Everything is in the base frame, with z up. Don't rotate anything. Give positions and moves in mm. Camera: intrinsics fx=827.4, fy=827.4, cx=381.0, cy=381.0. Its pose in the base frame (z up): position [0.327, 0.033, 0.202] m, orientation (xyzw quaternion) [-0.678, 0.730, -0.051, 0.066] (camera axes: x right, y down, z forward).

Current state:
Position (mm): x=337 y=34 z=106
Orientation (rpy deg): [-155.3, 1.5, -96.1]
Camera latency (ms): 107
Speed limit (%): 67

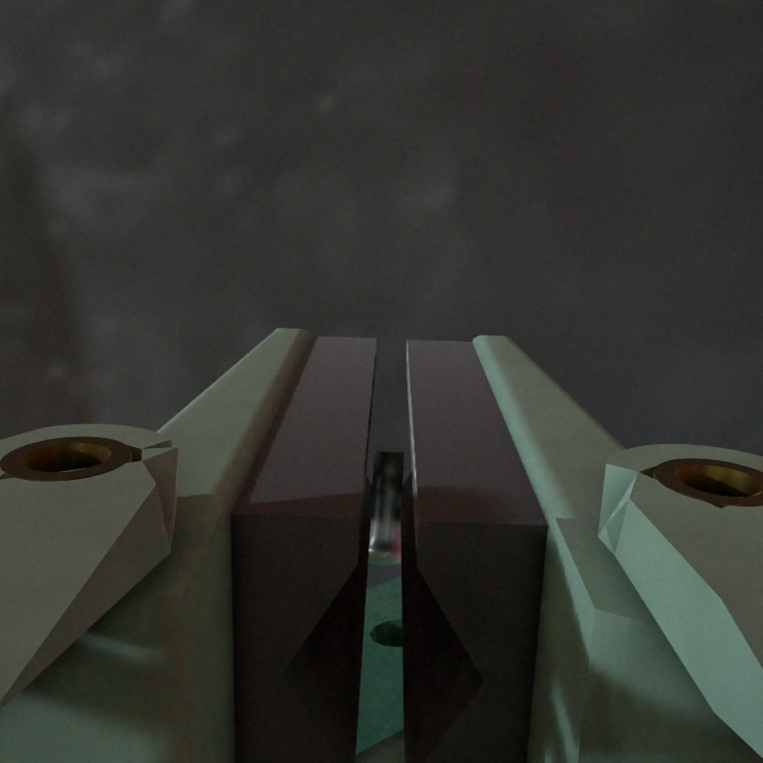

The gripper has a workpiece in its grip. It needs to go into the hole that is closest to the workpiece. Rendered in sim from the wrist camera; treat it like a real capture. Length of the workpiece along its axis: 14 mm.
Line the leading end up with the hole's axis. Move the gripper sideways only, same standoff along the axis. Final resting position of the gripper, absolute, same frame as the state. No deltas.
x=337 y=32 z=105
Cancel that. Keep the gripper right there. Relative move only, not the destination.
x=0 y=0 z=0
